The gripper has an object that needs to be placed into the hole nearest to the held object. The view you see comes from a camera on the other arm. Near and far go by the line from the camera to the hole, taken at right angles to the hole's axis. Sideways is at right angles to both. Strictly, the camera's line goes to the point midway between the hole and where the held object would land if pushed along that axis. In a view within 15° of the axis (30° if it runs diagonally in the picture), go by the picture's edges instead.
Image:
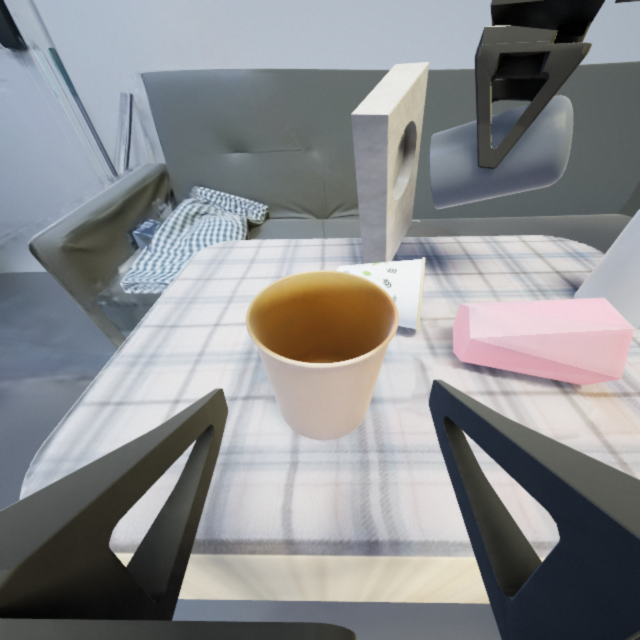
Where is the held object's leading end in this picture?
(436, 173)
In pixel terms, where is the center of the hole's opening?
(404, 163)
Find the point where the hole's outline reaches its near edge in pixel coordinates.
(394, 161)
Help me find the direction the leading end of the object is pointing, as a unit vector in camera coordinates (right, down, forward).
[-0.84, -0.02, 0.54]
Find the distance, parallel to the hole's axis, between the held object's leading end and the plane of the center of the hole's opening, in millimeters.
33 mm
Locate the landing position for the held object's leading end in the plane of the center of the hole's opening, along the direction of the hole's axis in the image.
(405, 170)
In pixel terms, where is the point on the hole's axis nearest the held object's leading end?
(436, 165)
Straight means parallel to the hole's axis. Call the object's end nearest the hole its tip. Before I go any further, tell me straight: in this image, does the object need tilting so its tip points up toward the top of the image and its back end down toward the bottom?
Yes
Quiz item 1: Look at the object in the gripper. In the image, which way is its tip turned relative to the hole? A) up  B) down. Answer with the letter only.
B
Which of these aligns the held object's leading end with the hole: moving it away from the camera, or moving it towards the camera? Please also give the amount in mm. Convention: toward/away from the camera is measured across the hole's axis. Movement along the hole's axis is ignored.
Can't tell exactly from this view: somewhere between 13 mm towards and 4 mm away. A closer look or another angle would help.
